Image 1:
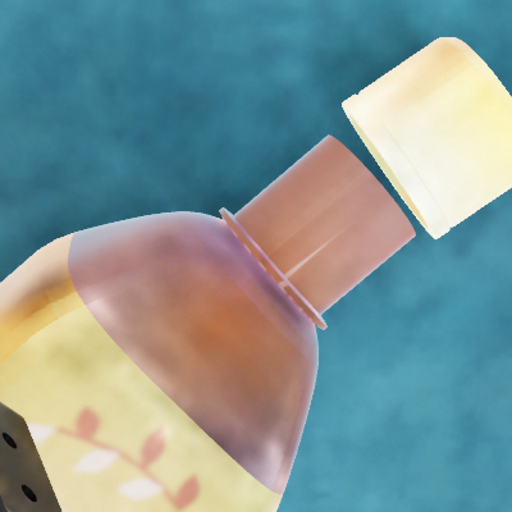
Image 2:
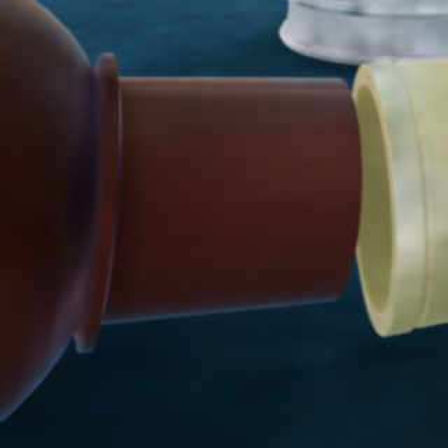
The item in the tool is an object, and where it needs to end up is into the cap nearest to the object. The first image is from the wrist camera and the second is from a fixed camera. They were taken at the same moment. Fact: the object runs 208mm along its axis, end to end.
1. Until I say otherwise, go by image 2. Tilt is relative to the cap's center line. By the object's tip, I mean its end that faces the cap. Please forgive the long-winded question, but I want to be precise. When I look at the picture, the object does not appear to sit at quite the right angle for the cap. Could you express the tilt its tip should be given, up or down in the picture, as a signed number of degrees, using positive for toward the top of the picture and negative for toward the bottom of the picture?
+5°
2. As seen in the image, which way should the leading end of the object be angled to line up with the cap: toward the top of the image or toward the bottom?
top
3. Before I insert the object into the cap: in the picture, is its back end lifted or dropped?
Lifted
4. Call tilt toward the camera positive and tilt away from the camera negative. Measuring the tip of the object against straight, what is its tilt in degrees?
-7°
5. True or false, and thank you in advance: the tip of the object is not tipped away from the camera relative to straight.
False
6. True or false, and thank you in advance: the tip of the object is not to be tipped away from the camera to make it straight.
True
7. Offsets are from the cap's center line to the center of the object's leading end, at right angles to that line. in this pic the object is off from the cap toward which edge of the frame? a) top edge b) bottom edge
a
